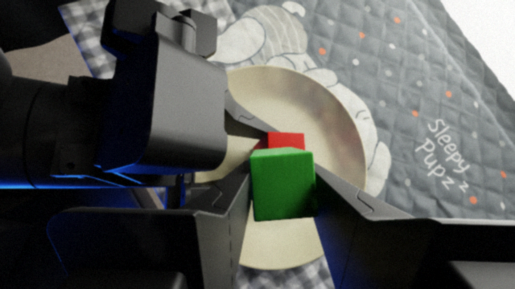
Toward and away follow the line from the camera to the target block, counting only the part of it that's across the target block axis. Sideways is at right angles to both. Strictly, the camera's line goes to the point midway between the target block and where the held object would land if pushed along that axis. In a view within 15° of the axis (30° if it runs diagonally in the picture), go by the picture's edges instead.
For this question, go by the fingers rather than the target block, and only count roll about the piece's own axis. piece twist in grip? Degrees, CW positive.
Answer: -6°
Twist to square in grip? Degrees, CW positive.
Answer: +6°
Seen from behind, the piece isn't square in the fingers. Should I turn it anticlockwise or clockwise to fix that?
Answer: clockwise
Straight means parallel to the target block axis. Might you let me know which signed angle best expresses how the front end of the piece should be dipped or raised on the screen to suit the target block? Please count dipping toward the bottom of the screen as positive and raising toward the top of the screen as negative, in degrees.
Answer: +7°
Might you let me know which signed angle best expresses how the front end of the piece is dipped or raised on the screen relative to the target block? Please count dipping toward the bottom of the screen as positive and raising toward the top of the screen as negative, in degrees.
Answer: -7°
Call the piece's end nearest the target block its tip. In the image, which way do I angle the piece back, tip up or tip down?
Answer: Tip down
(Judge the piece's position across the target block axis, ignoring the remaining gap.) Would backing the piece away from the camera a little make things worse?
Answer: No
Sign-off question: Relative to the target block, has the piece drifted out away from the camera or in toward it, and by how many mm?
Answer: In toward the camera, 17.6 mm
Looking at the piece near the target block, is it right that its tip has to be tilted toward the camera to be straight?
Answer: Yes
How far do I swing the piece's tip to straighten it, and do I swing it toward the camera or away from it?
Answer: 17°, toward the camera
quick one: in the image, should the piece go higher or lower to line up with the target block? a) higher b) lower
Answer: a
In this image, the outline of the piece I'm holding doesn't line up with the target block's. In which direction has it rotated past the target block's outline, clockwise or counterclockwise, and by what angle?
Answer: Counterclockwise, 5°.
